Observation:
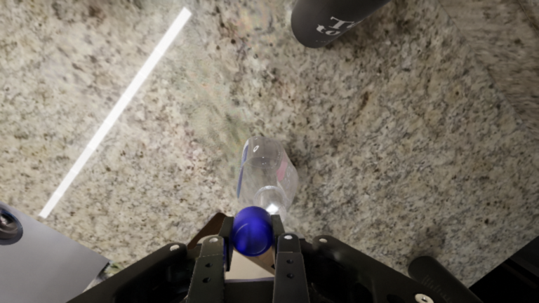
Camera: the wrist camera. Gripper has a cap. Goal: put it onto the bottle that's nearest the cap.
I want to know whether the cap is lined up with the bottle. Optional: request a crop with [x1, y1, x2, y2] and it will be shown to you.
[200, 180, 300, 280]
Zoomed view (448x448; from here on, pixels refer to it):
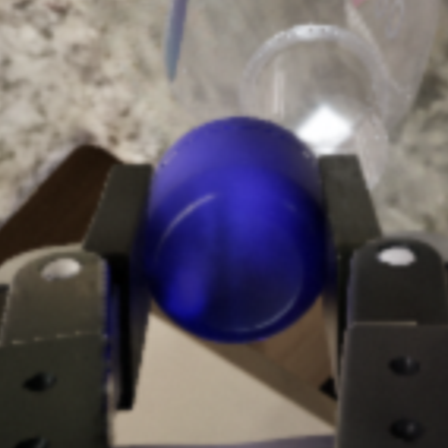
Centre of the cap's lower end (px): (238, 198)
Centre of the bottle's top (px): (323, 152)
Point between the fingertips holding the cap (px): (240, 214)
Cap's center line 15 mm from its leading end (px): (238, 249)
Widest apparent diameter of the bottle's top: 134 px
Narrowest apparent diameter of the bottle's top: 116 px
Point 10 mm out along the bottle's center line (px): (327, 185)
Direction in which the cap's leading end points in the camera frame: [-0.08, -0.18, 0.98]
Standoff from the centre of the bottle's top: 13.8 mm
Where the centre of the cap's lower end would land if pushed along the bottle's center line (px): (239, 152)
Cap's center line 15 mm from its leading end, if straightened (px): (237, 258)
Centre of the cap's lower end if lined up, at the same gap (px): (329, 198)
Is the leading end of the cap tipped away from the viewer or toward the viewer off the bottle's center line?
Away
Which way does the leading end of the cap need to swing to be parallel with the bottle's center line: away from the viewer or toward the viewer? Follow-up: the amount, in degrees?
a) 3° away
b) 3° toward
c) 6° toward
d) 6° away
c
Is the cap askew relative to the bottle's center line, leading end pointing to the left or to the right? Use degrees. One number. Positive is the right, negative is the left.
-1
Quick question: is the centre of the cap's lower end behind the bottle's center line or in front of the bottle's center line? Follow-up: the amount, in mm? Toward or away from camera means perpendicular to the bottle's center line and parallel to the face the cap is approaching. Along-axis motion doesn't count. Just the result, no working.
In front, 1.5 mm
